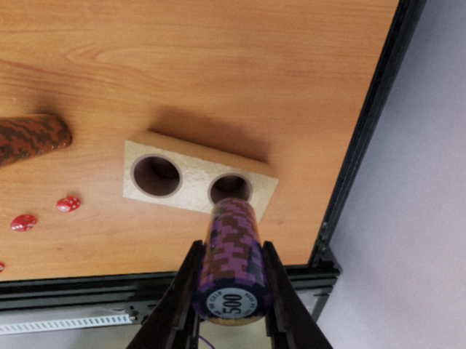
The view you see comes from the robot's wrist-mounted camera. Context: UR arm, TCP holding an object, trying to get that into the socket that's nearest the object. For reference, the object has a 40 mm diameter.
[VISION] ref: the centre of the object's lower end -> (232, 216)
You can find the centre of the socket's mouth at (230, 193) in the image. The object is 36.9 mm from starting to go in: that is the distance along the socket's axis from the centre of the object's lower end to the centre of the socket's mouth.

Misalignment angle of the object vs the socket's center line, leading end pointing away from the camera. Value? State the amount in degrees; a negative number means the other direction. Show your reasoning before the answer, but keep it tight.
Leading end at (232, 216)
50 mm back along its center line: (232, 269)
If it were straight, that would be at (240, 270)
The difference has a component of 2.1 px nearer to the camera
At about 1.08 px/mm, that's 2.1 / 1.08 = 1.9 mm
Its rear end leans asin(1.9 / 50) = 2° that way, so its leading end points further from the camera
=> 2
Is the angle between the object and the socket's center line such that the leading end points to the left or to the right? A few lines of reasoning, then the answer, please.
Leading end at (232, 216)
50 mm back along its center line: (232, 269)
If it were straight, that would be at (240, 270)
The difference has a component of 7.5 px to the left
At about 1.65 px/mm, that's 7.5 / 1.65 = 4.5 mm
Its rear end leans asin(4.5 / 50) = 5° that way, so its leading end points to the right
=> right
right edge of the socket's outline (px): (250, 190)
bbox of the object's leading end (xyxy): [210, 197, 255, 234]
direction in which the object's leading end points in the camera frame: [0.01, -0.39, 0.92]
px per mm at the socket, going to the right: 0.9
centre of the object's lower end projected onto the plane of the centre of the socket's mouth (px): (230, 195)
